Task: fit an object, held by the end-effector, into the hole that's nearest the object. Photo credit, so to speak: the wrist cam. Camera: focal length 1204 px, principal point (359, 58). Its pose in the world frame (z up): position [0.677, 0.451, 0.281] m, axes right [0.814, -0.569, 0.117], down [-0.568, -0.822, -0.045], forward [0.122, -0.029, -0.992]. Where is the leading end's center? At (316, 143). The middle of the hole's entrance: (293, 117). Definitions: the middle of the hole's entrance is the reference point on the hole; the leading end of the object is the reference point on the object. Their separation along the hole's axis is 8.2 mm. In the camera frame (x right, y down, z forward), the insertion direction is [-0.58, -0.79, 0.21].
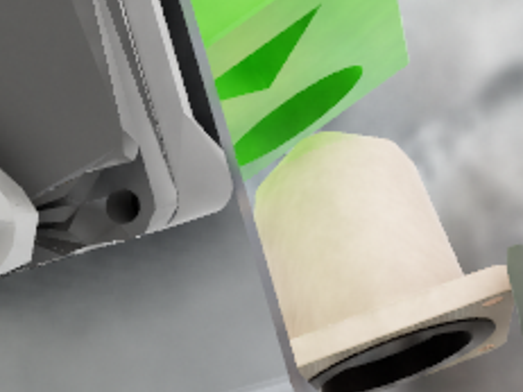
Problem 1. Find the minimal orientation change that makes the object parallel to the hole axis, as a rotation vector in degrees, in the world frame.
[12, 4, 15]
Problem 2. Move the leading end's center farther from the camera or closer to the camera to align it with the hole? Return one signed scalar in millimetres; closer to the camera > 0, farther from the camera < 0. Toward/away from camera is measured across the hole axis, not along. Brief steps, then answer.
Leading end at (316, 143), hole at (293, 117)
Gap along the axis ≈ 8.2 mm
Pushed straight in, it lands at (290, 108)
Its miss has a component of 9.7 px closer to the camera
Scale that way ≈ 1.09 px/mm
Offset = 9.7 / 1.09 = 8.9 mm
Answer: -8.9
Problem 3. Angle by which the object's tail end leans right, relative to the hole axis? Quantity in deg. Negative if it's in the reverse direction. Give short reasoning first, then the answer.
Leading end at (316, 143)
30 mm back along its center line: (371, 295)
If it were straight, that would be at (413, 279)
The difference has a component of 43.0 px left
At about 5.74 px/mm, that's 43.0 / 5.74 = 7.5 mm
Its tail end leans asin(7.5 / 30) = 14° that way, so its leading end points right
Answer: -14
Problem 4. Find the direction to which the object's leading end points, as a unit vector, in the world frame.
[0.26, 0.87, -0.42]
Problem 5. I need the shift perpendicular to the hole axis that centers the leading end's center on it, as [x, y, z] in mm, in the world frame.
[-0.1, -2.1, -8.7]
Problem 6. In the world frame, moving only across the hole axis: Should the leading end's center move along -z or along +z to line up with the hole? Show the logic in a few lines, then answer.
Move right ≈ -0.6 mm, along [1.00, 0.01, 0.05]
Move farther from the camera ≈ 8.9 mm, along [0.05, -0.24, -0.97]
z: -0.6 × 0.05 + 8.9 × -0.97 = -8.7 mm
Answer: -z
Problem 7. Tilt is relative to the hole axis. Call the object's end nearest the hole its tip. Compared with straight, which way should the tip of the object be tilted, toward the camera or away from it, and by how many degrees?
Toward the camera, 13°
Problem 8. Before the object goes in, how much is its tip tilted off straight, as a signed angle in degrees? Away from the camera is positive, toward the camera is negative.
+13°
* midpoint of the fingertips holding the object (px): (389, 316)
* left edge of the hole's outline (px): (224, 167)
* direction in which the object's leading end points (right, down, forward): [-0.33, -0.84, 0.42]
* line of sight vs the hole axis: 78°
